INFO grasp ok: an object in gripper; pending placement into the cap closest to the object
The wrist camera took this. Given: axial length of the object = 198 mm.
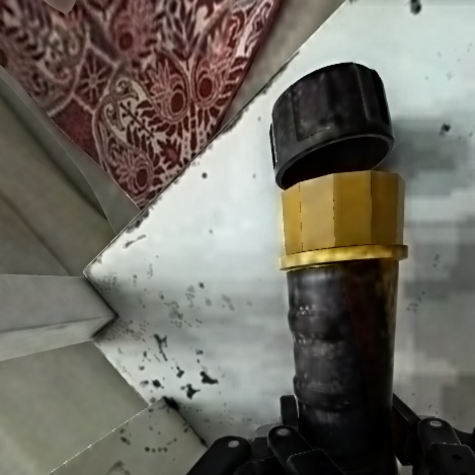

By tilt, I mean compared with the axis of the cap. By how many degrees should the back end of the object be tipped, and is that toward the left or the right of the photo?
9°, toward the right.
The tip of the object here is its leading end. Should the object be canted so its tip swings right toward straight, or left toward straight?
Left
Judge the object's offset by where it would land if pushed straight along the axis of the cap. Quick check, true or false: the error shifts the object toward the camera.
True
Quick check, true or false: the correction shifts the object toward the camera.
False
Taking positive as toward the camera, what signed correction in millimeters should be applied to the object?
-25.8 mm
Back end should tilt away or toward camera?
toward
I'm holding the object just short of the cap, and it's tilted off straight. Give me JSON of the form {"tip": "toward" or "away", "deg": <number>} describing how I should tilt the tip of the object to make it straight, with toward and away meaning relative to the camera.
{"tip": "away", "deg": 2}
